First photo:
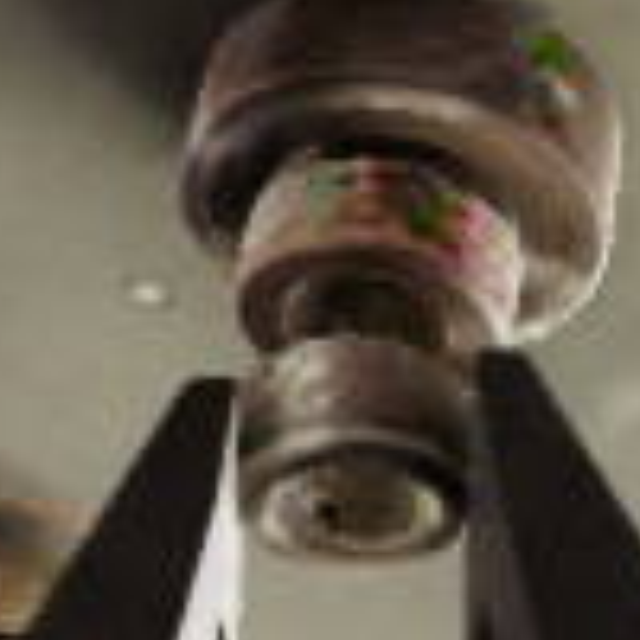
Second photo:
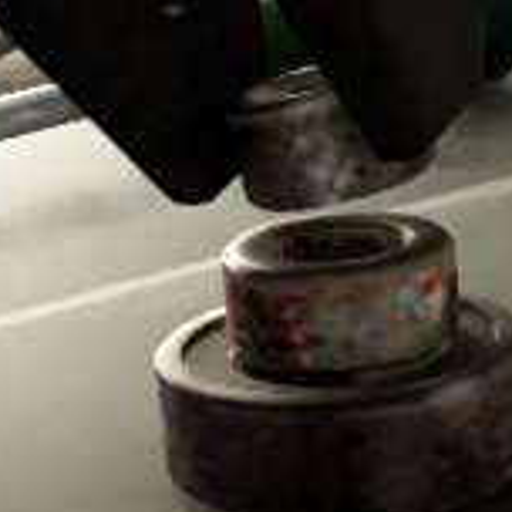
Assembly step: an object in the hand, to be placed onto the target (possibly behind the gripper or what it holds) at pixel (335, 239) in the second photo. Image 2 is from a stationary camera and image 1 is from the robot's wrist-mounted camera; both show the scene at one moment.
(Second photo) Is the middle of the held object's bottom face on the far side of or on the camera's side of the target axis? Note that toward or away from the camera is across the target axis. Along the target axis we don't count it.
Far side
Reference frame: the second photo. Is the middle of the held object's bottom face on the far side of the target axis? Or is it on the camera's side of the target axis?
Far side
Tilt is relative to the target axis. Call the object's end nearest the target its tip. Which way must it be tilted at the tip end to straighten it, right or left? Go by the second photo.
left
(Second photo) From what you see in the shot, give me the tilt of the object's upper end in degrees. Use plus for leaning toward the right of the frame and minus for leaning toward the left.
-9°
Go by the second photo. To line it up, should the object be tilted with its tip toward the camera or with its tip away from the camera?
Tilt it 2° with its tip away from the camera.
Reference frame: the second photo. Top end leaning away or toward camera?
away
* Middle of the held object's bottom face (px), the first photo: (354,402)
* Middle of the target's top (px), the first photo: (366,334)
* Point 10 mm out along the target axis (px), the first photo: (339,460)
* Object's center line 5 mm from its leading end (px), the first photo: (353,464)
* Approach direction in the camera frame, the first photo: [0.16, -0.73, 0.66]
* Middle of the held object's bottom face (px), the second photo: (342,184)
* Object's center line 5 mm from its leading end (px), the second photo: (327,125)
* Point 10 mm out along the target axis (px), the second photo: (324,120)
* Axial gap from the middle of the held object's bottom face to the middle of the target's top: 4.2 mm
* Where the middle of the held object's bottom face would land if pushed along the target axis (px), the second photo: (347,233)
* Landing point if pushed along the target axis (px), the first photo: (365,350)
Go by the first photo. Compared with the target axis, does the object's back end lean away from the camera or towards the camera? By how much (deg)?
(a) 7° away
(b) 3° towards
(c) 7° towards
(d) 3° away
b
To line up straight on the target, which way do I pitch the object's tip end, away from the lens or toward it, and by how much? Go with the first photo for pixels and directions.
Toward the lens, 3°
